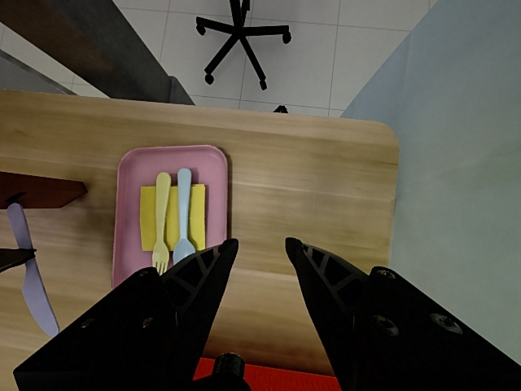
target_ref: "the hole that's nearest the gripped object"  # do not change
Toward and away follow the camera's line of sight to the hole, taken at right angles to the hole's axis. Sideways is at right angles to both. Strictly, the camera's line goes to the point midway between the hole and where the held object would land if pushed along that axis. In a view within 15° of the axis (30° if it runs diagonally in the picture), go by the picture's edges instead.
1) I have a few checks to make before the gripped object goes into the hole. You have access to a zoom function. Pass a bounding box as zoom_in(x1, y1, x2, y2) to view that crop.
zoom_in(0, 170, 100, 270)
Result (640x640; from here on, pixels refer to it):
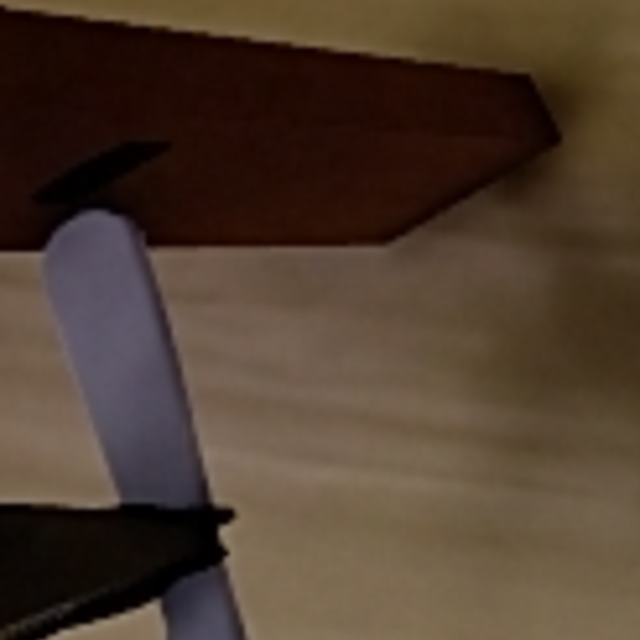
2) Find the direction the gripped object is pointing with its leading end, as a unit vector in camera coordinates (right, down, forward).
[-0.52, -0.83, 0.17]
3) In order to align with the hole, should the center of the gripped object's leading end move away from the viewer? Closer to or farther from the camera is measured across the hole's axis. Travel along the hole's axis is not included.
No
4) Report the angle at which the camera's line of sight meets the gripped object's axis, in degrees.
59
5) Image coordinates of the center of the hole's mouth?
(98, 172)
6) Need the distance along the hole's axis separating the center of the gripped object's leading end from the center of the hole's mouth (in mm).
2.3
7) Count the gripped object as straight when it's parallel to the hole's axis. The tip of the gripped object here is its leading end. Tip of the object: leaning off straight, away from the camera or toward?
Away
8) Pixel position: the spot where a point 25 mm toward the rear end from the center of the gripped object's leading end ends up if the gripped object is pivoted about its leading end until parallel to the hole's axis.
(130, 327)
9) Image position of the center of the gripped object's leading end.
(79, 218)
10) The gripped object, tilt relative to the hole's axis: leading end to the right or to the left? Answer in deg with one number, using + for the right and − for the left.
+5
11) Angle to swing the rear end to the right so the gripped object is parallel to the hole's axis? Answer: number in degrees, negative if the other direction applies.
+5
